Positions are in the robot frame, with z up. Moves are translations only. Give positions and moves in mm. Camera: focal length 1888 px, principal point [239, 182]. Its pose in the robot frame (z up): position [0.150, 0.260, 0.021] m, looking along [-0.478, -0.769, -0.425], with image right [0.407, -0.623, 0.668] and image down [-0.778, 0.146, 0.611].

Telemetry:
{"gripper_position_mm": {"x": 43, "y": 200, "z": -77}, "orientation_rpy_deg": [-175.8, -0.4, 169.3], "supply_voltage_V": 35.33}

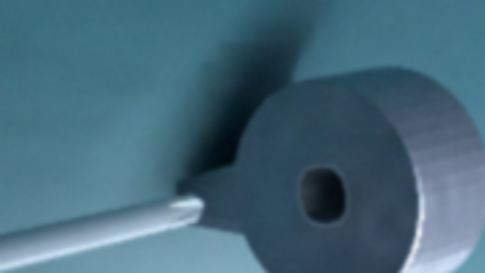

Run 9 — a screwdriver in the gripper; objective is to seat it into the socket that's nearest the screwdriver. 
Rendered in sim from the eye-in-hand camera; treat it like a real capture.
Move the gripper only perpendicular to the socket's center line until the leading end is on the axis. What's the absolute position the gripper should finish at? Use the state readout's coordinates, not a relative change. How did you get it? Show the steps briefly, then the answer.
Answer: Now at {"x": 43, "y": 200, "z": -77}
Move by {"x": 3, "y": 0, "z": 6}
x: 43 + 3 = 46
y: 200 + 0 = 200
z: -77 + 6 = -71
=> {"x": 46, "y": 200, "z": -71}
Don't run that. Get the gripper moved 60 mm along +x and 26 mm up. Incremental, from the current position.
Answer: {"x": 60, "y": 0, "z": 26}
